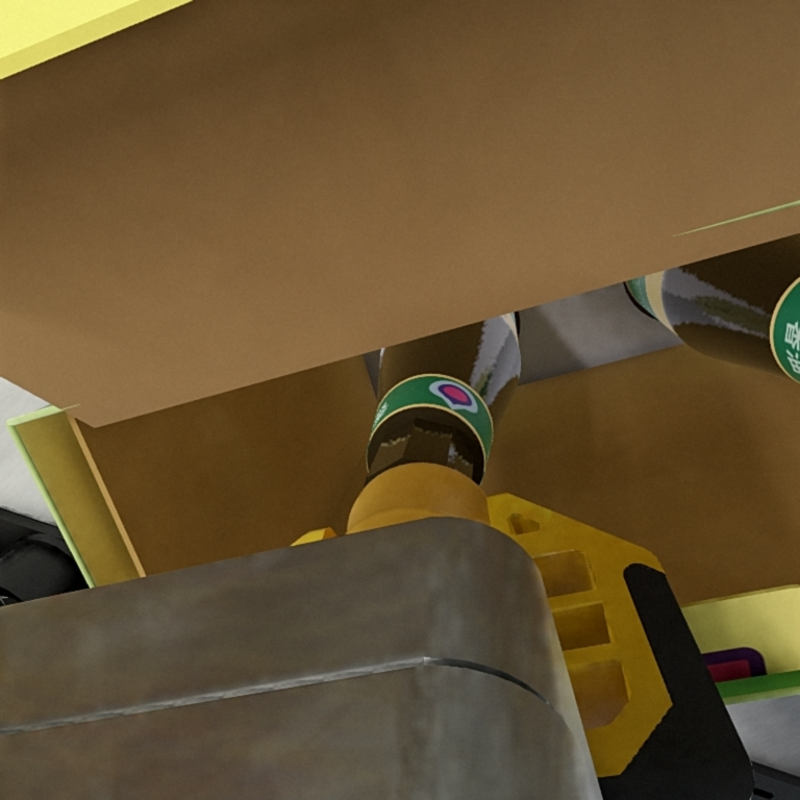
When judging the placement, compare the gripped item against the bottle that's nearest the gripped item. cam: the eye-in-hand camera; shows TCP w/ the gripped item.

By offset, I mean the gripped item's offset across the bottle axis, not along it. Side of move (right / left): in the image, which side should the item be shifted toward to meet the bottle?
Left
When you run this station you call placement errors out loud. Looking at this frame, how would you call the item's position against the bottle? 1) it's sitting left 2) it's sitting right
2
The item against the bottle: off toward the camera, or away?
toward the camera
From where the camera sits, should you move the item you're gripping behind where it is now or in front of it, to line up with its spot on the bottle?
Behind
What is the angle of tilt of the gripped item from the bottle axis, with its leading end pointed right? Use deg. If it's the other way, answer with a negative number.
-1
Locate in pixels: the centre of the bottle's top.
[412, 511]
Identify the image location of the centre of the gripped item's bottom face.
[423, 532]
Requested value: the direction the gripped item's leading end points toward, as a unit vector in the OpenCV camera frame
[0.12, -0.29, 0.95]
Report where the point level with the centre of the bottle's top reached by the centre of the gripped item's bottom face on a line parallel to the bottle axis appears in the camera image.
[430, 501]
